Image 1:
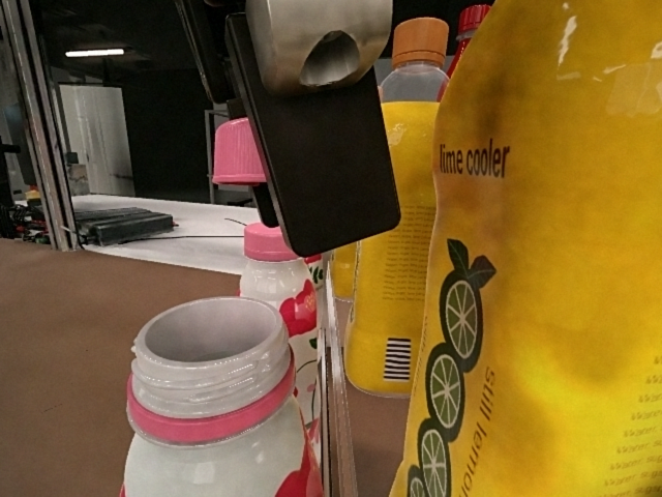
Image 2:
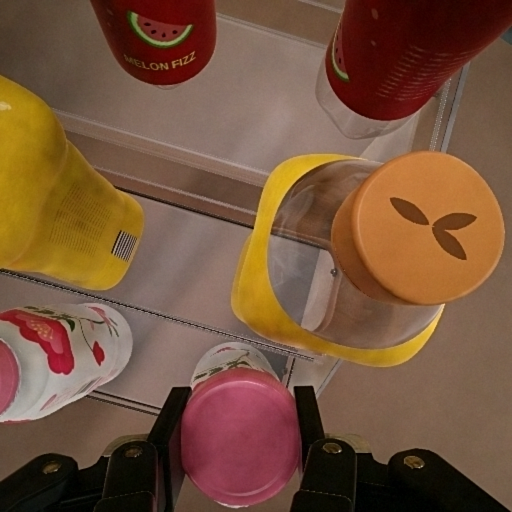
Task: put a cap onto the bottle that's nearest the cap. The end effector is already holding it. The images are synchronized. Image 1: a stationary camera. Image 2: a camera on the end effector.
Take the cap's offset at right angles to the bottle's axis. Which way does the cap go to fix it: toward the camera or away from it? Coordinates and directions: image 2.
Away from the camera, 22.1 mm.
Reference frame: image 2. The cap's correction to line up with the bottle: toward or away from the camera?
Away
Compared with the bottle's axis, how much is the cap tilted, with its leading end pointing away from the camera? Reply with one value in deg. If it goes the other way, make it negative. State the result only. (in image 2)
0.9
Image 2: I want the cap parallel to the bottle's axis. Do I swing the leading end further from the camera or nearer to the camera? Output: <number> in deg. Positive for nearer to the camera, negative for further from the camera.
0.9
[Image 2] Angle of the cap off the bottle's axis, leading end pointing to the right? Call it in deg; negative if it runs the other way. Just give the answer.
5.6
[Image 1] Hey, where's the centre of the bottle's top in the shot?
(214, 323)
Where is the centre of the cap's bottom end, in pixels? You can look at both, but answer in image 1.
(301, 185)
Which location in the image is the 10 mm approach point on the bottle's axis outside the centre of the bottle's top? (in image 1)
(212, 287)
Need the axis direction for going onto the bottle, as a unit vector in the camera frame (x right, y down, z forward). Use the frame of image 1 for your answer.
[-0.04, 0.96, 0.27]
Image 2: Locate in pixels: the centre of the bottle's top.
(239, 462)
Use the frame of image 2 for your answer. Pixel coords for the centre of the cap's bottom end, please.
(241, 430)
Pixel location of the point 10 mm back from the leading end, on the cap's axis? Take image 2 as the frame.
(239, 439)
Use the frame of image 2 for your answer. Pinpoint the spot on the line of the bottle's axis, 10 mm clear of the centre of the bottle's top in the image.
(239, 472)
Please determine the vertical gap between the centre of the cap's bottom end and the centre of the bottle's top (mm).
35.0
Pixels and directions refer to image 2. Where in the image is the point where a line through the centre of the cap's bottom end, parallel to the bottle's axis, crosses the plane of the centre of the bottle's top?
(239, 406)
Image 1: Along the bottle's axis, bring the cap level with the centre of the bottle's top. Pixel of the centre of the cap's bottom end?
(300, 313)
